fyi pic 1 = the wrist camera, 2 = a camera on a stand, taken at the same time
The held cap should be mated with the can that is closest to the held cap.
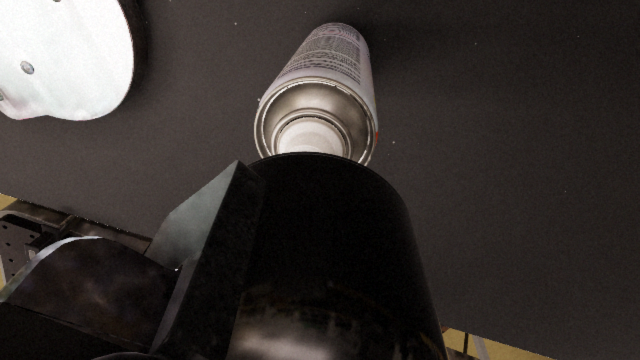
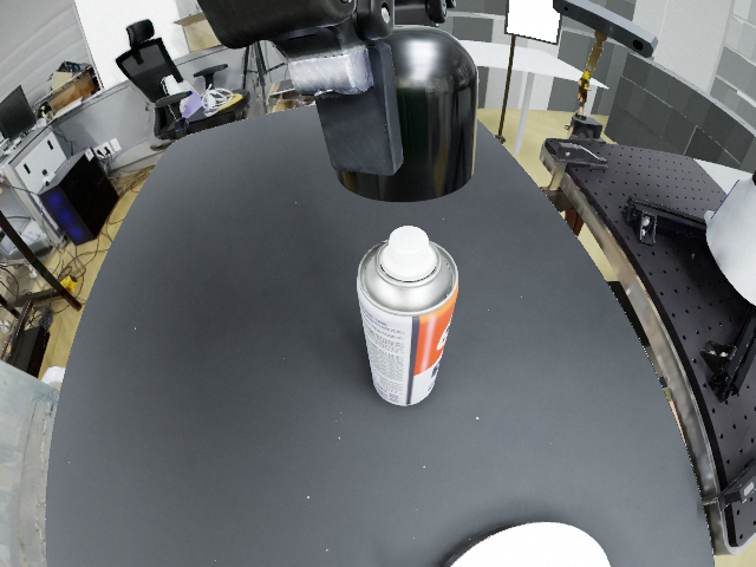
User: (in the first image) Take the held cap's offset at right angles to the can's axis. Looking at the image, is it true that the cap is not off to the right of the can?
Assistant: No

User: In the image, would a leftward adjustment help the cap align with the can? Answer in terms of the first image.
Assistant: Yes

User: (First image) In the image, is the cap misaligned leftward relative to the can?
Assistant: No

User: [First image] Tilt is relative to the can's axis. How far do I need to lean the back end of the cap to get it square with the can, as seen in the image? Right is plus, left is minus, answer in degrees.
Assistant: -3°
